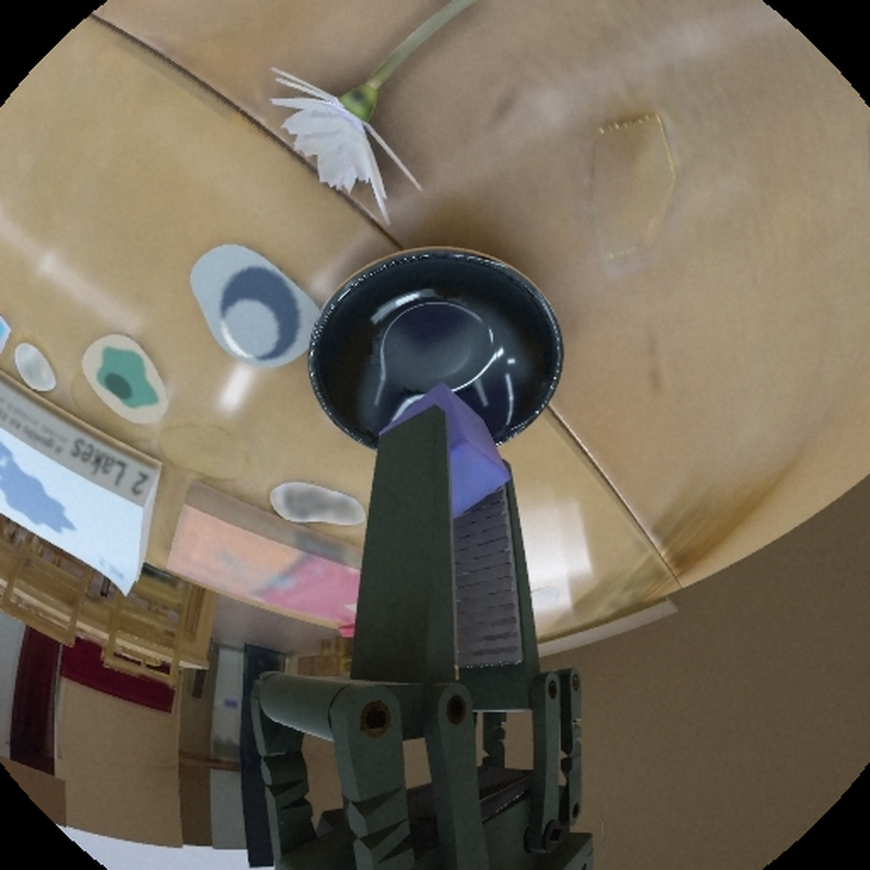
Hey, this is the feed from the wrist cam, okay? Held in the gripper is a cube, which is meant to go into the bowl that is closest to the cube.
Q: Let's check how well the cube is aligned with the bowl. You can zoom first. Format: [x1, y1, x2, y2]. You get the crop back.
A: [150, 80, 630, 560]
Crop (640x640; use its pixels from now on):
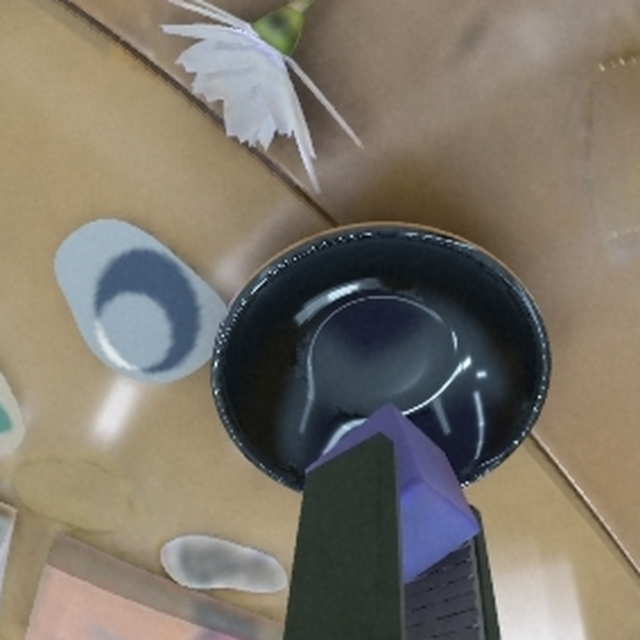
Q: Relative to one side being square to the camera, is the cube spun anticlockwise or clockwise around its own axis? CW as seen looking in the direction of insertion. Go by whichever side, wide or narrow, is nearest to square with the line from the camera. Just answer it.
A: Anticlockwise
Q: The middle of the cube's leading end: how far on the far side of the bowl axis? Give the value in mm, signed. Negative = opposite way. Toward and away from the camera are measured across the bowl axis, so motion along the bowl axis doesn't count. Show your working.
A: Leading end at [377, 461], bowl at [384, 397]
Gap along the axis ≈ 16.2 mm
Pushed straight in, it lands at [374, 422]
Its miss has a component of 23.9 px further from the camera
Scale that way ≈ 2.62 px/mm
Offset = 23.9 / 2.62 = 9.1 mm
Answer: 9.1
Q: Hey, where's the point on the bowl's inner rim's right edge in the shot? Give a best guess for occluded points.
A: [544, 386]
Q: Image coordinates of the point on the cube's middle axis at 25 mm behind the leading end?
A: [400, 529]
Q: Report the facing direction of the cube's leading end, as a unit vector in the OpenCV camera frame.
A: [-0.22, -0.67, 0.71]
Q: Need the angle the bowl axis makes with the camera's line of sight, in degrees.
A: 39 deg
